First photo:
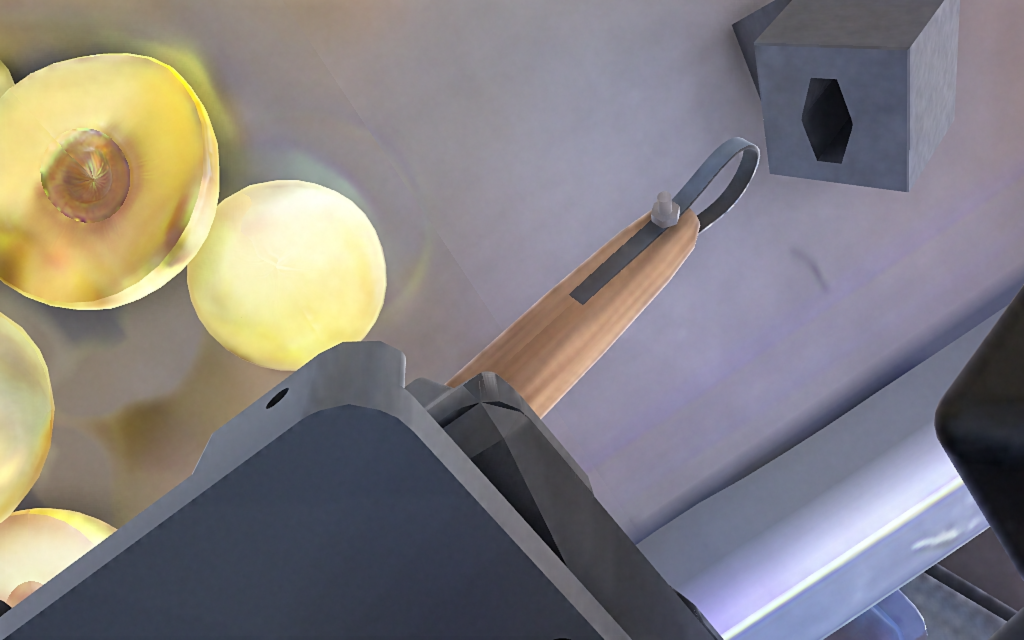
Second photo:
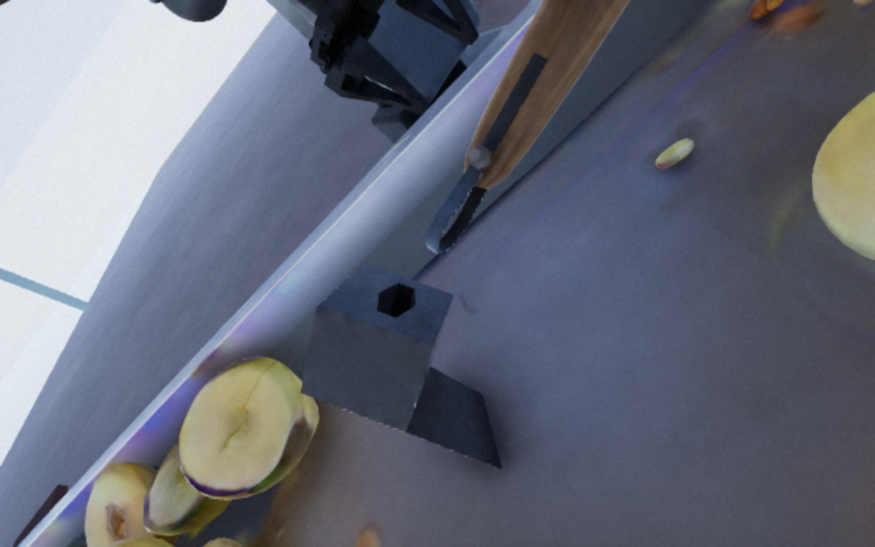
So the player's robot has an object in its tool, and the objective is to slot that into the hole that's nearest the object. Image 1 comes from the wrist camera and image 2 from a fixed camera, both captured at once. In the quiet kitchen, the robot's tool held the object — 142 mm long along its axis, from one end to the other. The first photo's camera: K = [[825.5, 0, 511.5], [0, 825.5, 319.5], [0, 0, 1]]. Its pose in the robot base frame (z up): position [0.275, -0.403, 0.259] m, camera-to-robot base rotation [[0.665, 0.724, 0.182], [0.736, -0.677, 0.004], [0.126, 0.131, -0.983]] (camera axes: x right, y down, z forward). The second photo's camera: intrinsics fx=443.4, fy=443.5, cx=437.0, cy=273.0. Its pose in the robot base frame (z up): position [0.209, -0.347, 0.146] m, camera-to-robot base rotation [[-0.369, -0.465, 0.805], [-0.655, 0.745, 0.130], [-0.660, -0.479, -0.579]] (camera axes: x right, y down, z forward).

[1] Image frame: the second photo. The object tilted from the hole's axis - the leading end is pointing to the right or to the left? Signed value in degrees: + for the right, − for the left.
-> -14.3
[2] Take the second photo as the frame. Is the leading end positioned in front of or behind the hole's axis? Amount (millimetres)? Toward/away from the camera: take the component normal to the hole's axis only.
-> In front, 5.9 mm
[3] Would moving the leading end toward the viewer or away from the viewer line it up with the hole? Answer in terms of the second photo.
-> Away
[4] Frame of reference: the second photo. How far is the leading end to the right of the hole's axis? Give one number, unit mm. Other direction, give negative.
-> 7.2
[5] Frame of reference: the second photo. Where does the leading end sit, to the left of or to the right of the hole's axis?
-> Right
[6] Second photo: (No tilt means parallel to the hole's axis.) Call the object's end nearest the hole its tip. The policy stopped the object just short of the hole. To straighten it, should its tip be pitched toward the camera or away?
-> Its tip should be pitched away from the camera.
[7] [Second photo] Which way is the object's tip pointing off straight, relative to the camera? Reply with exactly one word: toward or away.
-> toward
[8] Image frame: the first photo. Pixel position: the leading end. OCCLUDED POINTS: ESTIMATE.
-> [753, 151]
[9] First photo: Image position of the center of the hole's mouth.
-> [826, 121]
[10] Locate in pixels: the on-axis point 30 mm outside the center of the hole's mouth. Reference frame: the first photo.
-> [771, 195]
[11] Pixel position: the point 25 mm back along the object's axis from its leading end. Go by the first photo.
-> [681, 220]
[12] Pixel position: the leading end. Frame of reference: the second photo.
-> [434, 251]
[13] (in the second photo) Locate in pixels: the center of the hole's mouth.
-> [397, 299]
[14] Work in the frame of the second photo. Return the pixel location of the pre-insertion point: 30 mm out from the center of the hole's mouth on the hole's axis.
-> [420, 213]
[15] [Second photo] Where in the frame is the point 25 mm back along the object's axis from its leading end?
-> [479, 177]
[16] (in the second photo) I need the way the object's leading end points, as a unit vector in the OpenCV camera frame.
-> [-0.50, 0.82, 0.28]
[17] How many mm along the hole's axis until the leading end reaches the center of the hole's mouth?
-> 21.7 mm
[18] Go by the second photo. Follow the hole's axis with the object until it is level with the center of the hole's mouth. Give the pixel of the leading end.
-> [416, 313]
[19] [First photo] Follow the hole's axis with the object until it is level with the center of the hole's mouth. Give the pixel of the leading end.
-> [793, 101]
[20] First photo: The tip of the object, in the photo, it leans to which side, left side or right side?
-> right
